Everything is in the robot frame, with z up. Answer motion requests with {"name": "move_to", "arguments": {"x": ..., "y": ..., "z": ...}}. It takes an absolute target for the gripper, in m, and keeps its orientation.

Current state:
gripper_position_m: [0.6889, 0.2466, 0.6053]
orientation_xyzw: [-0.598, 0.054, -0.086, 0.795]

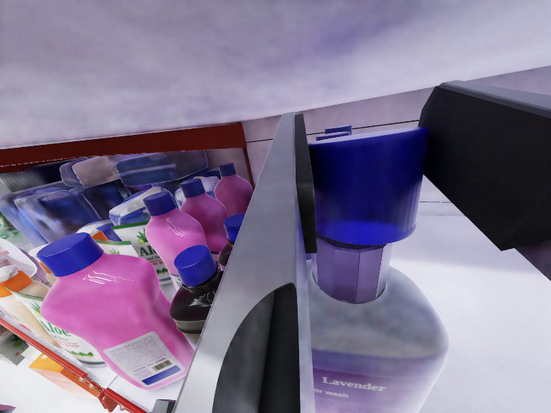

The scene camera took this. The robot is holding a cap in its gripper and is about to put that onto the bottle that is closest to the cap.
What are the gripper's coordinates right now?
[0.6889, 0.2466, 0.6053]

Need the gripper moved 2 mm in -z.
{"name": "move_to", "arguments": {"x": 0.6889, "y": 0.2466, "z": 0.6033}}

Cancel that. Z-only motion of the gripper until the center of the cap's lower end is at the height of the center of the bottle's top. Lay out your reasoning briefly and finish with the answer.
Now at [0.6889, 0.2466, 0.6053]
Move by [0.0000, 0.0000, -0.0032]
x: 0.6889 + 0.0000 = 0.6889
y: 0.2466 + 0.0000 = 0.2466
z: 0.6053 - 0.0032 = 0.6021
Answer: {"name": "move_to", "arguments": {"x": 0.6889, "y": 0.2466, "z": 0.6021}}
